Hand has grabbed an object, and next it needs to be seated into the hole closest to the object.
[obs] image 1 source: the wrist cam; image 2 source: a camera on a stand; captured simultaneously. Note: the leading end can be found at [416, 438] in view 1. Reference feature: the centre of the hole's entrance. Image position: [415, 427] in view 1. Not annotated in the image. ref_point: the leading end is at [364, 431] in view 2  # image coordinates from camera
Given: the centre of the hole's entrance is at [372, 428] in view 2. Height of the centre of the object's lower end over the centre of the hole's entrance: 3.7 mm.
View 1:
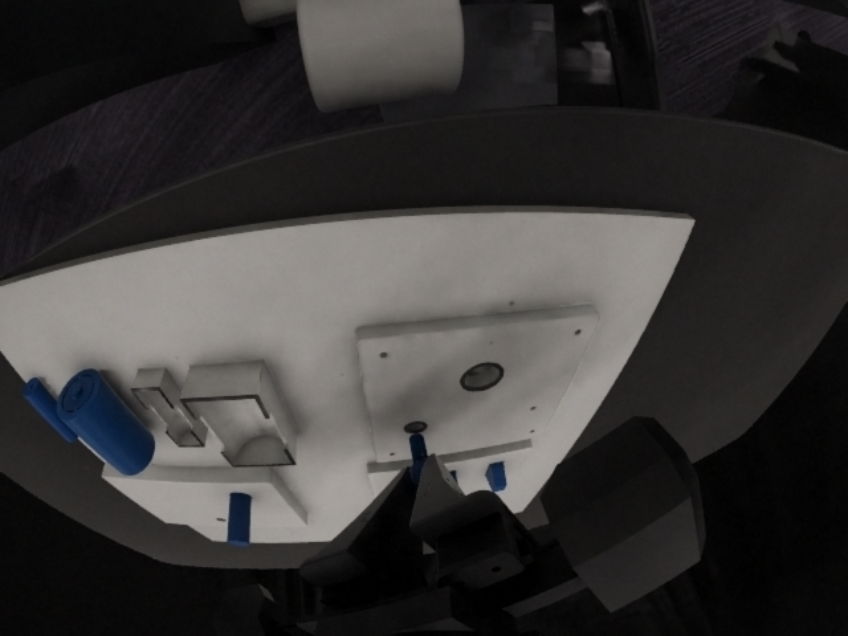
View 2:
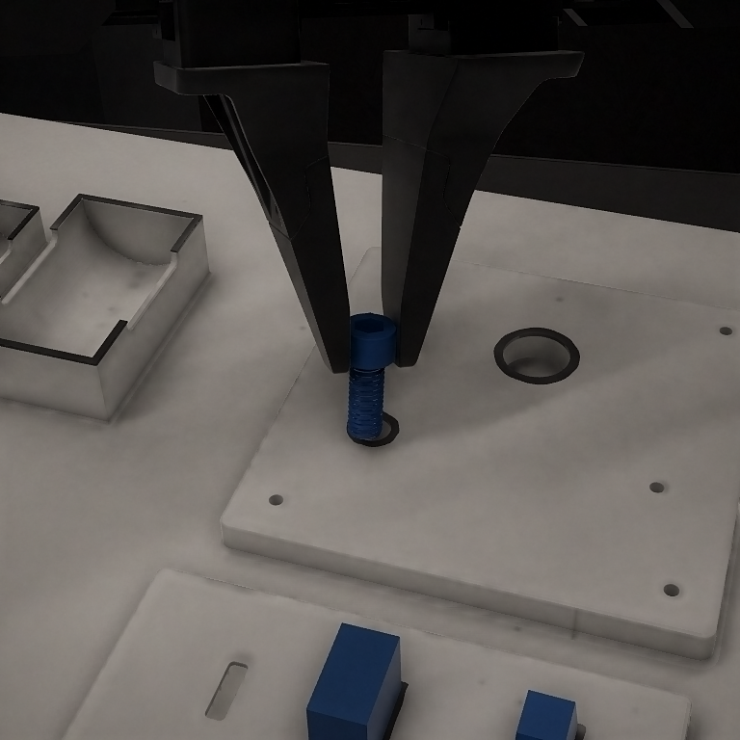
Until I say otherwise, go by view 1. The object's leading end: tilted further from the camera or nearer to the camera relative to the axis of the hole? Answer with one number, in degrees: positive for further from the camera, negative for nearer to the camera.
12
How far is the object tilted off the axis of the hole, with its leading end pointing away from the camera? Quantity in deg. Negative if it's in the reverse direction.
12
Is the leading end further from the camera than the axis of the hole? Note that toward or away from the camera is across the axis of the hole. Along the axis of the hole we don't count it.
Yes
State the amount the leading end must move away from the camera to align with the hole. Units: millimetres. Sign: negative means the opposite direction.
-5.3
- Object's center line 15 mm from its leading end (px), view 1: [420, 459]
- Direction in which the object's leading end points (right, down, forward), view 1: [-0.17, -0.50, 0.85]
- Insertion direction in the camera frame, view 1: [-0.17, -0.67, 0.72]
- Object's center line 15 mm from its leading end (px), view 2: [367, 377]
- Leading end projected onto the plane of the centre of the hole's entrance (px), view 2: [365, 442]
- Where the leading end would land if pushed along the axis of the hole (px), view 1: [415, 432]
